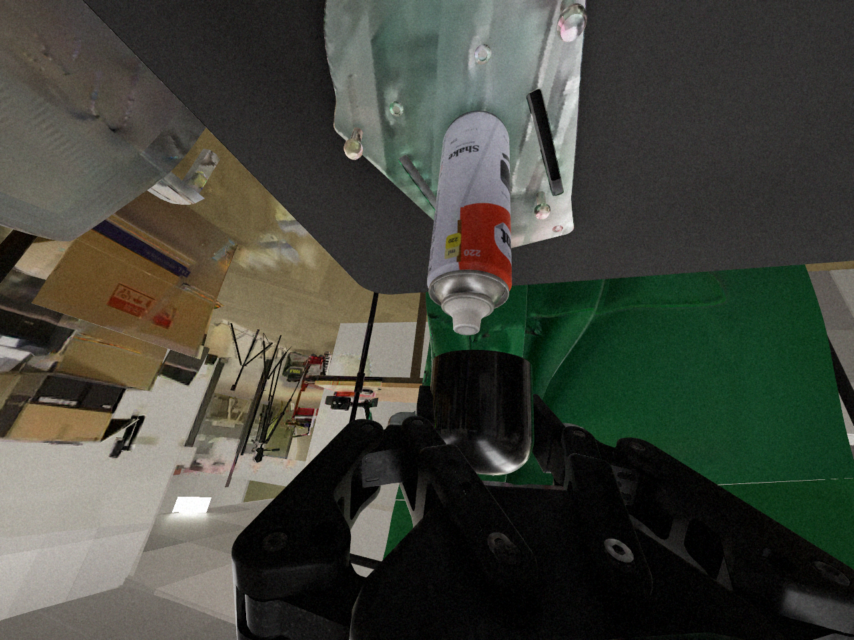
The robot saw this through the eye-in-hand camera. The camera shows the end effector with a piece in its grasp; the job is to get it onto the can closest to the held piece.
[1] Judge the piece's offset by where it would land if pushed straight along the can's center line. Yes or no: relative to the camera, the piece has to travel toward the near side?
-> No
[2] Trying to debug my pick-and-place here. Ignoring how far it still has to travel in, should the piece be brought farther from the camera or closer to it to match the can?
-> Farther
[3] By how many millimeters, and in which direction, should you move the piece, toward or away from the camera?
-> 2.9 mm away from the camera
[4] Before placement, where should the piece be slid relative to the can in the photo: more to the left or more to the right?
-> It should be slid more to the left.
